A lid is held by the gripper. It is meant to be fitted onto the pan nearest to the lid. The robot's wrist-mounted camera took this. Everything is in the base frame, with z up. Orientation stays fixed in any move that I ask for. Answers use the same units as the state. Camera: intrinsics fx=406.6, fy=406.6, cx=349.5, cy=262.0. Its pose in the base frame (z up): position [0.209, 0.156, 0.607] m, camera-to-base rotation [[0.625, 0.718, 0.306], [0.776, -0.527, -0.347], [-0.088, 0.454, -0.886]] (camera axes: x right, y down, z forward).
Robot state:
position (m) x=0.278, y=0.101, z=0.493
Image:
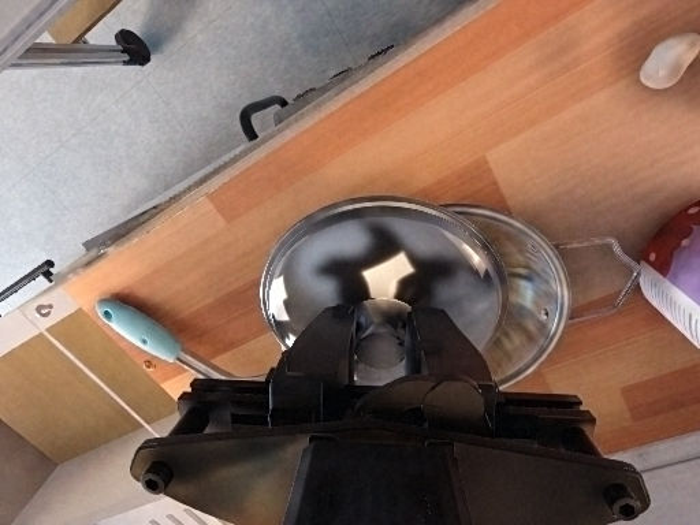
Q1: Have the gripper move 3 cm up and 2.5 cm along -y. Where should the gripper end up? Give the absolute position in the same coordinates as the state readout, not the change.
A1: x=0.278, y=0.076, z=0.523
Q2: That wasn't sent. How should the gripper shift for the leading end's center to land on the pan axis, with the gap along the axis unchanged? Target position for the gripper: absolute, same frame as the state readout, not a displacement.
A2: x=0.305, y=0.114, z=0.493
